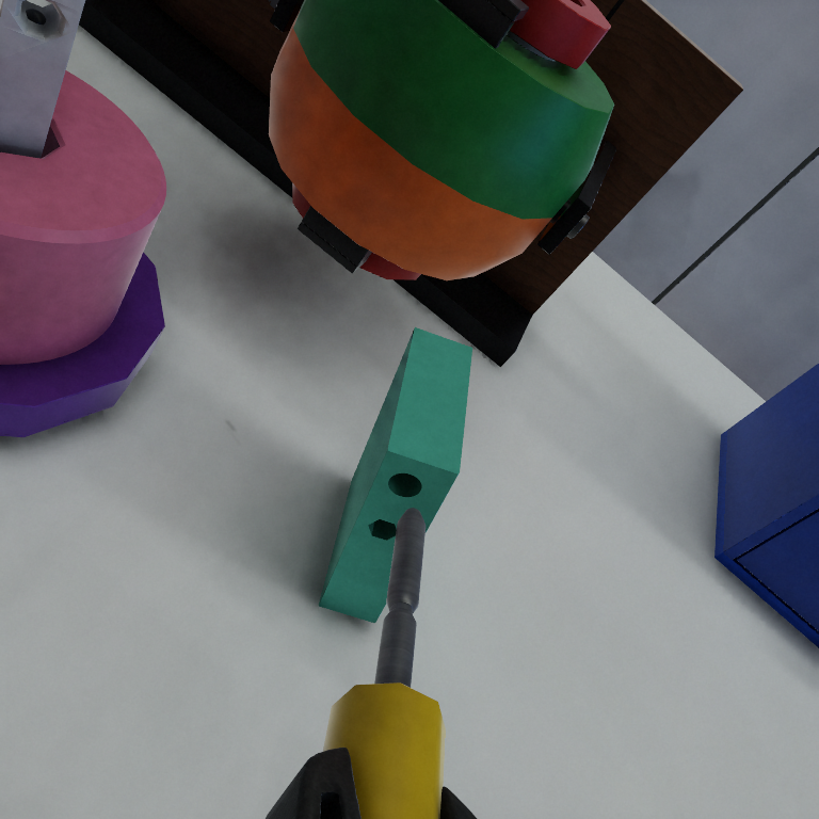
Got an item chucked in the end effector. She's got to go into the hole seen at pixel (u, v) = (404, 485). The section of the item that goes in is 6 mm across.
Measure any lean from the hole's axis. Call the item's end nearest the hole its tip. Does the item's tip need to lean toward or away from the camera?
It needs to lean toward the camera.
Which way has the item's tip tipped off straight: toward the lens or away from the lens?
Away from the lens, by 6.4°.
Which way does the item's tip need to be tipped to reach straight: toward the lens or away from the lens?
Toward the lens, by 6.4°.
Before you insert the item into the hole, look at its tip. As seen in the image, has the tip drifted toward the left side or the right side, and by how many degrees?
The left side, 1.7 degrees
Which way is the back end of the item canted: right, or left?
It's canted right.
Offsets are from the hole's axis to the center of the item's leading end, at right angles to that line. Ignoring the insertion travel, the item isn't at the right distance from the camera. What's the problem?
It's too close to the camera.
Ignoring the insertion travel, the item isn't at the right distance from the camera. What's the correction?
Move it farther from the camera.
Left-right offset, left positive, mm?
-2.9 mm
